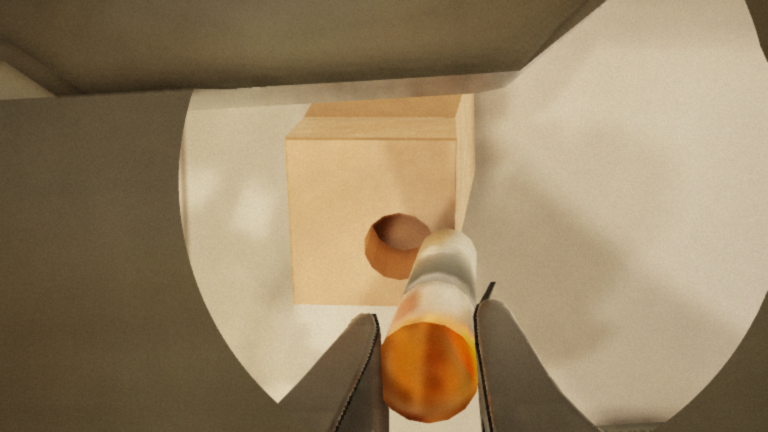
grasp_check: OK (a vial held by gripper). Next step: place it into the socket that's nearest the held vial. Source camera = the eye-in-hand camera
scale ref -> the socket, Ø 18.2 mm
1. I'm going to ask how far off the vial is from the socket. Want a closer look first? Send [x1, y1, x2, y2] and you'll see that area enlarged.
[270, 112, 590, 432]
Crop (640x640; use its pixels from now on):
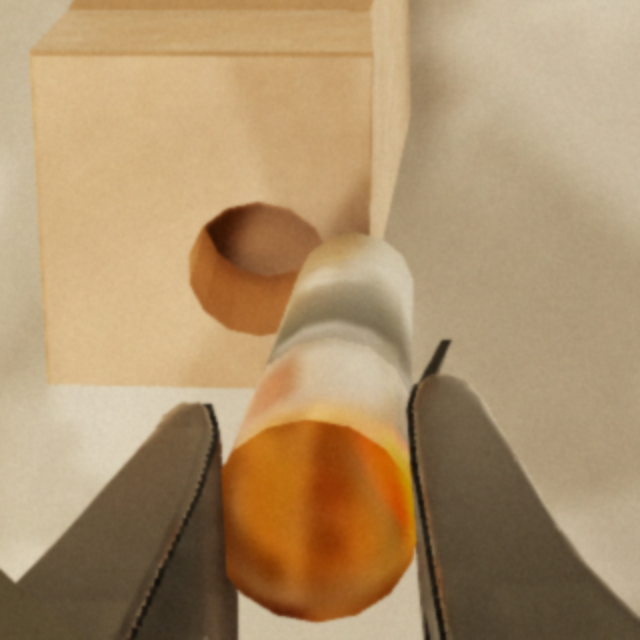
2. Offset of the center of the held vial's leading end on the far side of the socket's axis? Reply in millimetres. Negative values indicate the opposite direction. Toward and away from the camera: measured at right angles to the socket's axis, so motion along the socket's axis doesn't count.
1.1
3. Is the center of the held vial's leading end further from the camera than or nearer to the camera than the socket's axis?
Further
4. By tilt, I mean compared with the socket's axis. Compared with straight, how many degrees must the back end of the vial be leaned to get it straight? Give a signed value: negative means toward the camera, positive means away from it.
+8°
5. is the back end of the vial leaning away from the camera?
no
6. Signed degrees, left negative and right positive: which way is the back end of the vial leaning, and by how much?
-3°
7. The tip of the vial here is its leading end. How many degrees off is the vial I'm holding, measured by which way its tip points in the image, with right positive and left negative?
3°
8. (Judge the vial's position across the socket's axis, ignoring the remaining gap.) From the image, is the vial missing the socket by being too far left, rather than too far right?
No
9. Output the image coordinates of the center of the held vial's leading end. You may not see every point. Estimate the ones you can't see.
(355, 288)
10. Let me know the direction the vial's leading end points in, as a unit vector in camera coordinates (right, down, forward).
[0.12, -0.17, 0.98]
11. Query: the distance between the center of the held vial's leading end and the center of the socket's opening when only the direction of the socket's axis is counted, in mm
1.1 mm
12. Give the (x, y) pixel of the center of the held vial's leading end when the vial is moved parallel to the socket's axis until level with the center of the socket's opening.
(355, 285)
